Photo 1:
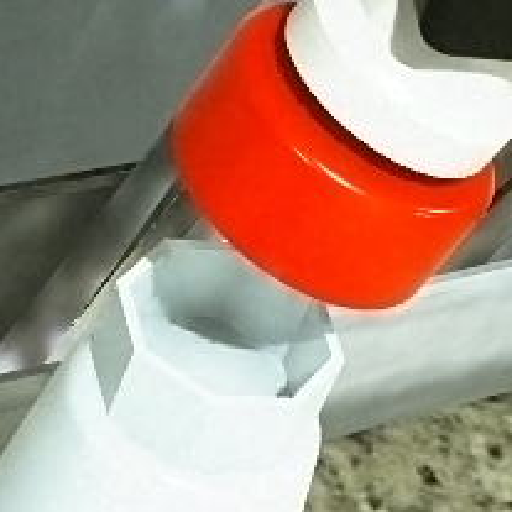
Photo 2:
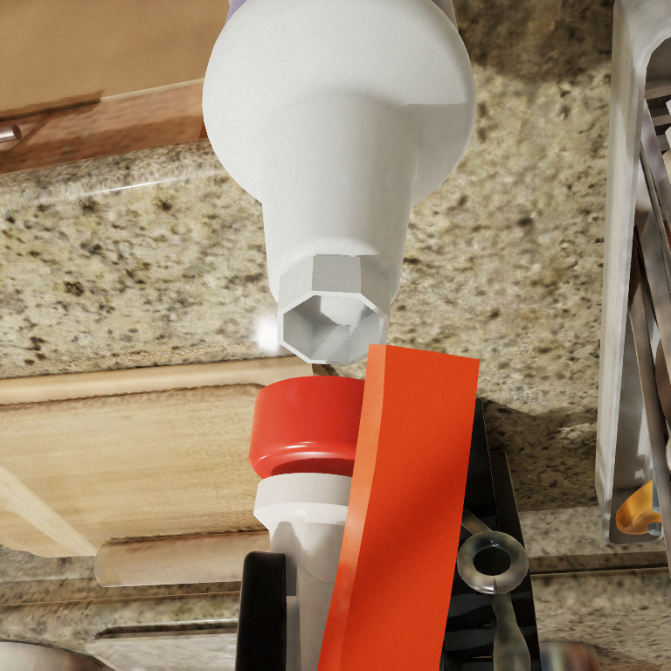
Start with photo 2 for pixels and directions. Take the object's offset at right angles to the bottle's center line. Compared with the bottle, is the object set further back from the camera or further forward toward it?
Further back
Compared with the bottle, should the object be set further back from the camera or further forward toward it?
Further forward
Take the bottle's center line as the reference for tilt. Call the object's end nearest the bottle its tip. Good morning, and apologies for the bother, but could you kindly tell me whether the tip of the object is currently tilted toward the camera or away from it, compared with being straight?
Toward
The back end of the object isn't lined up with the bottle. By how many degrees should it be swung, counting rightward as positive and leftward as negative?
+2°
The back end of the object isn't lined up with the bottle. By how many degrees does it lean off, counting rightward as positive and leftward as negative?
-2°
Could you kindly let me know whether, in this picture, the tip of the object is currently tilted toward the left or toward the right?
The tip is tilted toward the right.
